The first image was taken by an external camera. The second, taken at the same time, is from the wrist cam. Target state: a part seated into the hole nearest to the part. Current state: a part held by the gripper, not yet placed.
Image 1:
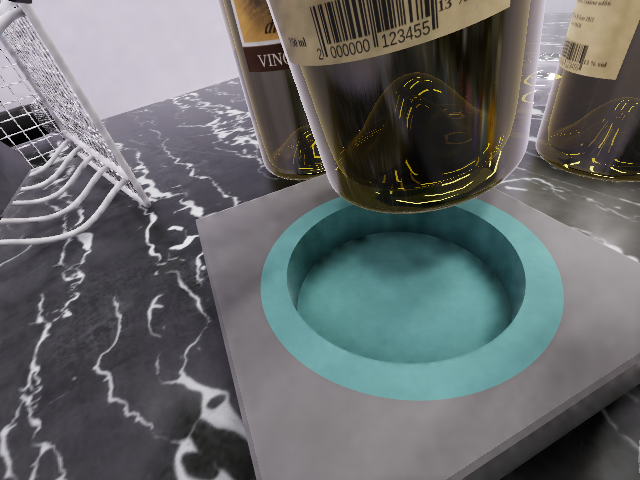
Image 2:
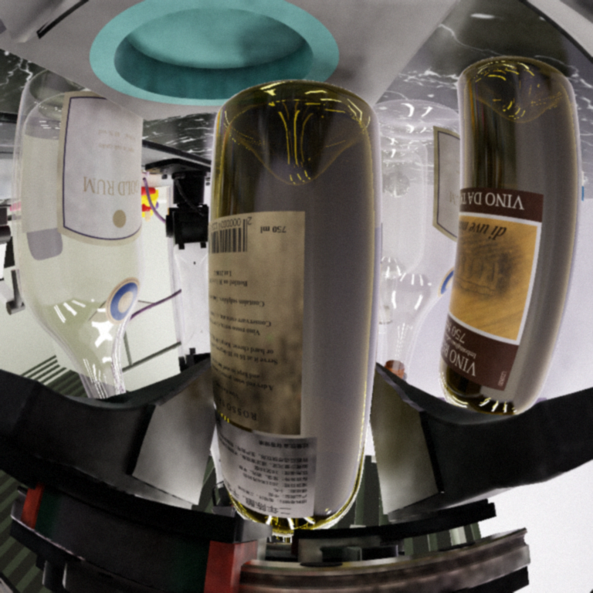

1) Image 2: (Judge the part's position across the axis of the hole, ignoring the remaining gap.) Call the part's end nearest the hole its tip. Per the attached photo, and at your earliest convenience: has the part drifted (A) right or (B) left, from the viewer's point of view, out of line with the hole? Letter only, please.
A
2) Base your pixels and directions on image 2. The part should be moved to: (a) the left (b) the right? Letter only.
a
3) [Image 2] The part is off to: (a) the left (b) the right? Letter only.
b
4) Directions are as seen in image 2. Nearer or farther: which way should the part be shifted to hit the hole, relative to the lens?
Nearer
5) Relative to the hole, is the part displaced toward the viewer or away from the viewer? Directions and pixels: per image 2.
Away from the viewer
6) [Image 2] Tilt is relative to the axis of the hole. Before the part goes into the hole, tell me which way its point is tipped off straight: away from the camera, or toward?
Away
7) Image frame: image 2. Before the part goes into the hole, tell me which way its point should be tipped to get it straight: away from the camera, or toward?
Toward
